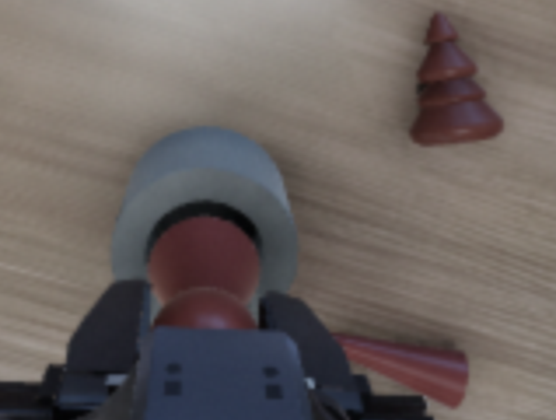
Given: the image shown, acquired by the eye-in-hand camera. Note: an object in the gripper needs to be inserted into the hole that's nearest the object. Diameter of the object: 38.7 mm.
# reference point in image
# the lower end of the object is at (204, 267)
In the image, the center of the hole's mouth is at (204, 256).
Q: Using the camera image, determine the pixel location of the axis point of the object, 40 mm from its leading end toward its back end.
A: (203, 325)
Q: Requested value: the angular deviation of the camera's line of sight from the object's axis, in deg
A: 24°
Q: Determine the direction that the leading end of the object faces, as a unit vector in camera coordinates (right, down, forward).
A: [-0.02, -0.16, 0.99]
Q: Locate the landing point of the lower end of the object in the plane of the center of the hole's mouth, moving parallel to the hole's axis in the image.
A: (204, 256)
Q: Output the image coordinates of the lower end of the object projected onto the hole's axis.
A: (204, 267)
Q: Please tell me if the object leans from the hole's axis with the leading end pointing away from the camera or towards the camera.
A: Away
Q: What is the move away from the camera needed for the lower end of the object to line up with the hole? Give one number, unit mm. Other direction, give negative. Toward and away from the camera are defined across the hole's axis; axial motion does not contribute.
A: 0.1
